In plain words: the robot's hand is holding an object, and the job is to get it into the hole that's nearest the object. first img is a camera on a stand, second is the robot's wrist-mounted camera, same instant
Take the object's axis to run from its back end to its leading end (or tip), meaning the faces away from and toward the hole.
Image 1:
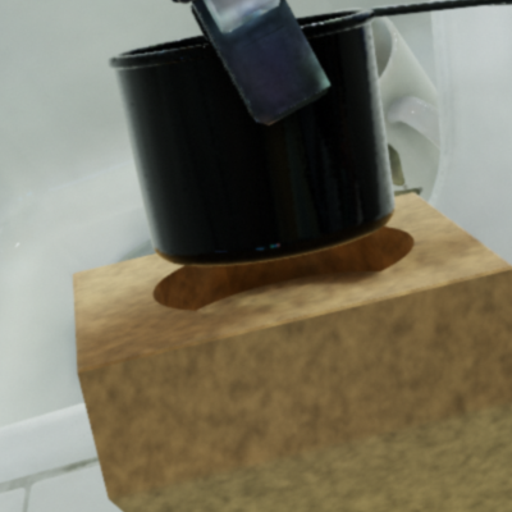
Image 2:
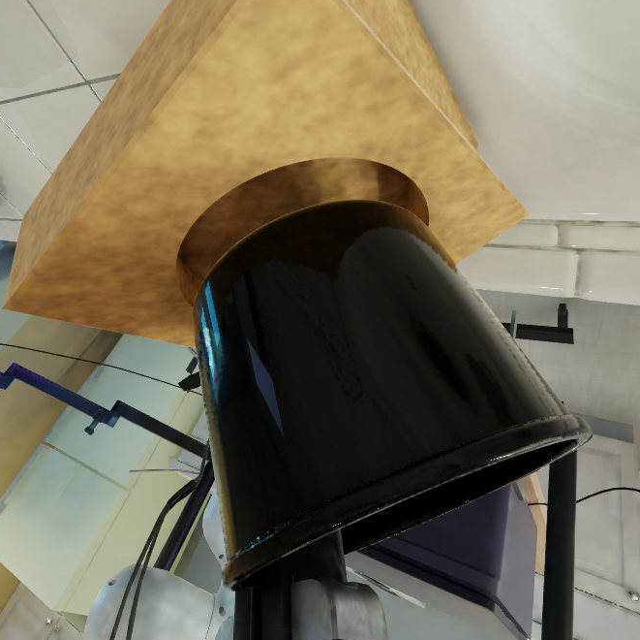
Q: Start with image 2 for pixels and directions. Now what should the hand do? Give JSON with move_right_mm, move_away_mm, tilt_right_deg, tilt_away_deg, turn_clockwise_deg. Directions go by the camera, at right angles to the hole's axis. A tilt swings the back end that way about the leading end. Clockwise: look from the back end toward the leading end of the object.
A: {"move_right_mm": 0.6, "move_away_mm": -0.1, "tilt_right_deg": -4, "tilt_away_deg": -1, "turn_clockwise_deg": 0}
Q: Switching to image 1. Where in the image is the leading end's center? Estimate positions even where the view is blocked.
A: (275, 239)
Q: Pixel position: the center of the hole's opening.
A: (281, 265)
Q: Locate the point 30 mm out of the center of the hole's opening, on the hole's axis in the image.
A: (260, 166)
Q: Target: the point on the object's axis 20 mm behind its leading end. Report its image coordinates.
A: (263, 172)
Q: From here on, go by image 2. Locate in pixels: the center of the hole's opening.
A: (307, 261)
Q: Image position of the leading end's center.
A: (313, 283)
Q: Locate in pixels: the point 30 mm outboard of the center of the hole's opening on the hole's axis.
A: (337, 350)
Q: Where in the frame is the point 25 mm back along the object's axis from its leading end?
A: (345, 360)
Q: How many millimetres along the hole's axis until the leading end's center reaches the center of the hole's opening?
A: 8.0 mm
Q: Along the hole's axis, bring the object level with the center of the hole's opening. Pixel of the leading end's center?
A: (306, 262)
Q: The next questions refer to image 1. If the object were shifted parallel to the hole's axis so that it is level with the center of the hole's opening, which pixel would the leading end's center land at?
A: (281, 266)
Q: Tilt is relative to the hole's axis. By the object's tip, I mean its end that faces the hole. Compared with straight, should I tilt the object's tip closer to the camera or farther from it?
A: Farther from the camera.
